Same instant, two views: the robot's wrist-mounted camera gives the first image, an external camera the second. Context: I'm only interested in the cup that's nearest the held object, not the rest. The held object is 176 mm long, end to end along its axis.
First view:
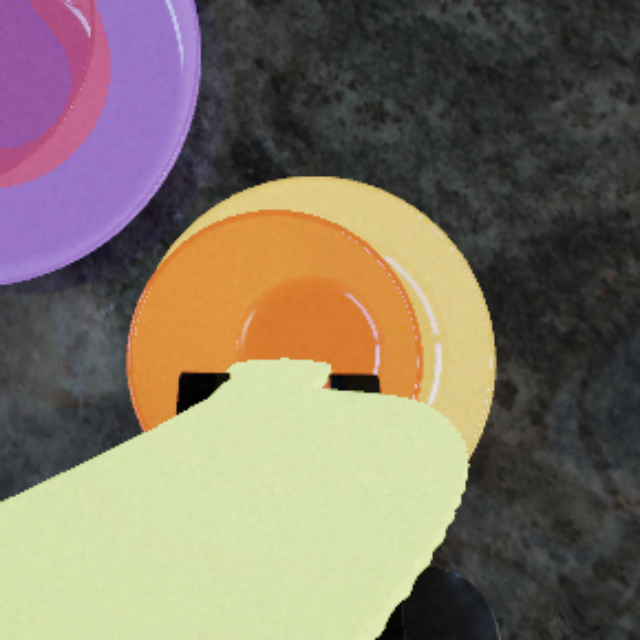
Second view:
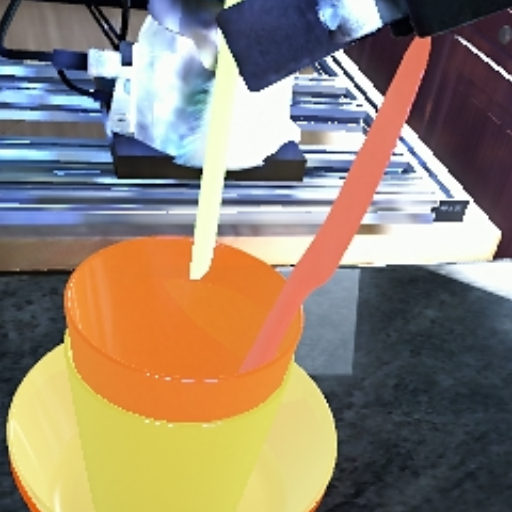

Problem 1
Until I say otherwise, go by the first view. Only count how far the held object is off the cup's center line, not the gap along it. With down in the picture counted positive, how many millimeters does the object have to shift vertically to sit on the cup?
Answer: -1.6 mm
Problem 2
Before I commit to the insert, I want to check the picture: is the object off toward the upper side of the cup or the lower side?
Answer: It's off toward the lower side in the picture.
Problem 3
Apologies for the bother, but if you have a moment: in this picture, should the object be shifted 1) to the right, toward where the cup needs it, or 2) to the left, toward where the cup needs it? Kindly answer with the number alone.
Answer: 2
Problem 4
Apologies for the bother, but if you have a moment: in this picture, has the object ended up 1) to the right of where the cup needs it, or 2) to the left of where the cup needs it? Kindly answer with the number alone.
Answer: 1
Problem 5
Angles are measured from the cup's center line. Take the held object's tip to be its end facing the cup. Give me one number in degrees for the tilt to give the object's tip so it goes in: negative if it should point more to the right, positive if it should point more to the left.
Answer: -7°
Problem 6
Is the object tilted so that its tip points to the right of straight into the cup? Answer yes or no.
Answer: no
